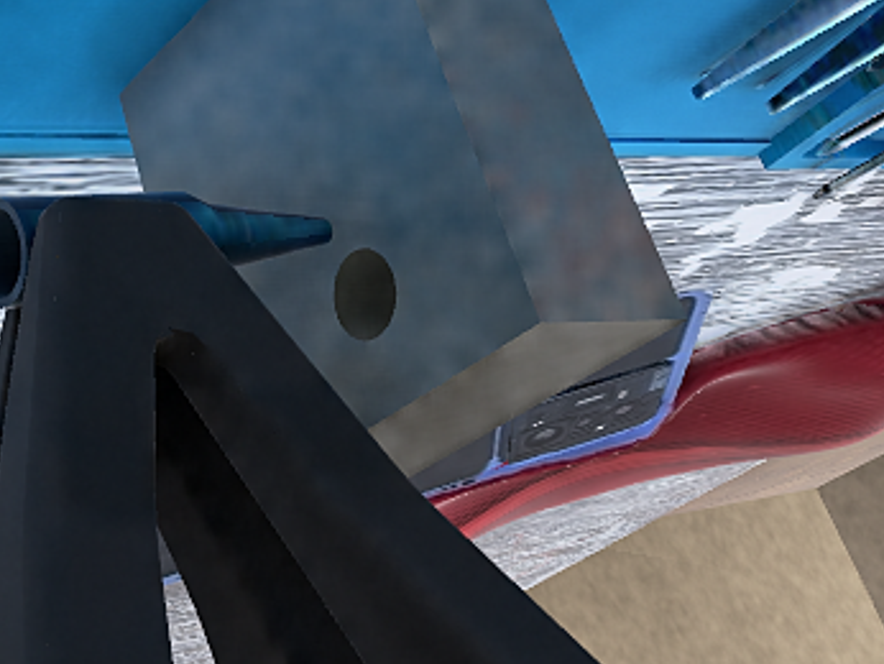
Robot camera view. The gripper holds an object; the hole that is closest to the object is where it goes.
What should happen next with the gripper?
Tilt the object's tail end 4° toward the top of the picture and 2° further from the camera, pivoting on its leading end. Shift the object 6 mm toward the bottom of the picture and 4 mm nearer to the camera. Then guide it straight in.

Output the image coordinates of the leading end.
[326, 231]

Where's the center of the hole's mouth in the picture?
[364, 294]

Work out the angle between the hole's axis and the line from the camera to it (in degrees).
48

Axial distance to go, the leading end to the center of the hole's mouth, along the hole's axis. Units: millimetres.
1 mm

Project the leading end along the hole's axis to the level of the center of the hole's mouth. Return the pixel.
[336, 231]
